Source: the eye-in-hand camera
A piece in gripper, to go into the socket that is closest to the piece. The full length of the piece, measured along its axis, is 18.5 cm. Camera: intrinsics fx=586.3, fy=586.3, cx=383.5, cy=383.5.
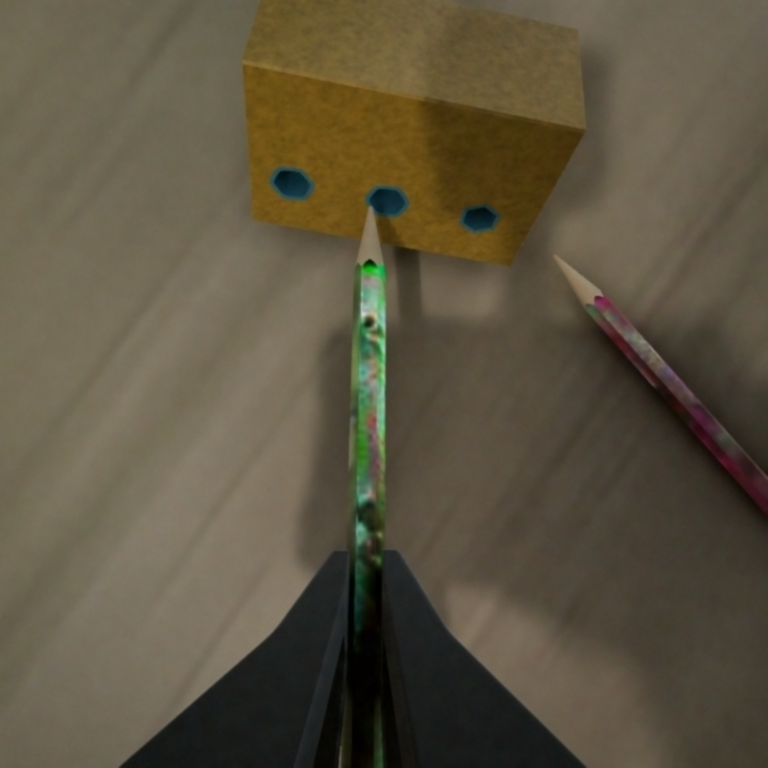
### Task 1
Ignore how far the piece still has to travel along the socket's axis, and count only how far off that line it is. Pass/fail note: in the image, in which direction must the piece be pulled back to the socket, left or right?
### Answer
Right

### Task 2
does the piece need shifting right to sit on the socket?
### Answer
yes

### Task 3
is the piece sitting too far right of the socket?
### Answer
no

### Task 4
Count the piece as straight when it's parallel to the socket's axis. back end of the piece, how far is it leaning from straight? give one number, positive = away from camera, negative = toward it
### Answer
+3.5°

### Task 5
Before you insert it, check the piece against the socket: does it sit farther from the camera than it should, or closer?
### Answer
Closer

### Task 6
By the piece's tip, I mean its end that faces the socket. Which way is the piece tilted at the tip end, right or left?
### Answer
Left

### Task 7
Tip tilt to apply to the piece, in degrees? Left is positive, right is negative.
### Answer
-5.7°

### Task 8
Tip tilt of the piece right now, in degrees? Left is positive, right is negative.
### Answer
+5.7°
